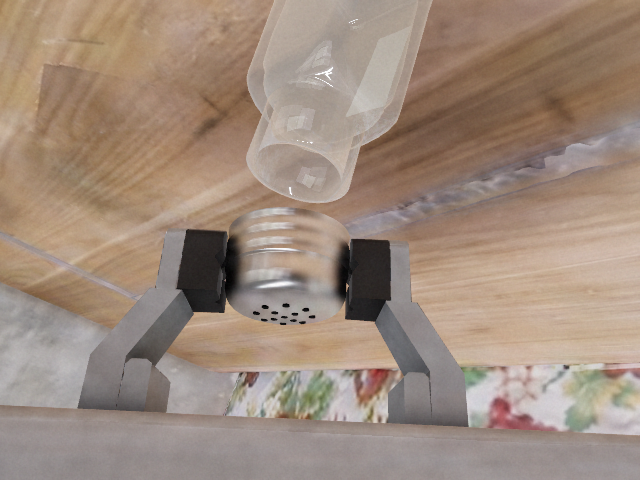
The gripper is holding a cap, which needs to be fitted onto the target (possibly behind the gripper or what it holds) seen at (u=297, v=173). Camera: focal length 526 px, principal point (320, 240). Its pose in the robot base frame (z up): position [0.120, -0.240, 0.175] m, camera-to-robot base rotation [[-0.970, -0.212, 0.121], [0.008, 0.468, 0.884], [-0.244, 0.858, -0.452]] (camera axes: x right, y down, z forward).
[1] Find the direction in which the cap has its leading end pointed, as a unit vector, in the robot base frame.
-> [0.21, -0.02, -0.98]
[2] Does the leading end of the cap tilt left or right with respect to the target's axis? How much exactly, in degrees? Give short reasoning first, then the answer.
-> Leading end at (289, 237)
20 mm back along its center line: (284, 307)
If it were straight, that would be at (268, 305)
The difference has a component of 16.8 px right
At about 3.94 px/mm, that's 16.8 / 3.94 = 4.3 mm
Its back end leans asin(4.3 / 20) = 12° that way, so its leading end points left
Answer: 12° left
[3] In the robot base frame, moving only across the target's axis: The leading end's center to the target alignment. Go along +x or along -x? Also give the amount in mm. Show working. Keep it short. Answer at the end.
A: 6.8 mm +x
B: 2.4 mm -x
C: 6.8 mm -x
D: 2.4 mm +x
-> Move right ≈ -3.2 mm, along [-0.98, 0.21, 0.00]
Move to the far side ≈ -3.3 mm, along [0.21, 0.98, 0.00]
x: -3.2 × -0.98 + -3.3 × 0.21 = 2.4 mm
Answer: D
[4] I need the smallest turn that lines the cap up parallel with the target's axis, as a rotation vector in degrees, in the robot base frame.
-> [1, 12, 0]
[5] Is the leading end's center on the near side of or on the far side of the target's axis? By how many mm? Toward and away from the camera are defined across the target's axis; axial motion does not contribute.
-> 3.3 mm to the far side
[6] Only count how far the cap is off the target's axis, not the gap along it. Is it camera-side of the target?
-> No.
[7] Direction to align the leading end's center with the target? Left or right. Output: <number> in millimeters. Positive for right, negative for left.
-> -3.2
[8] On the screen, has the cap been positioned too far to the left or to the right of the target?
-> It has been positioned too far to the right.
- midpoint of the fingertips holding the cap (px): (289, 239)
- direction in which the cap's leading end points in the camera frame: [0.03, -0.89, 0.45]
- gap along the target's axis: 18.6 mm
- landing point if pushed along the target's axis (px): (306, 182)
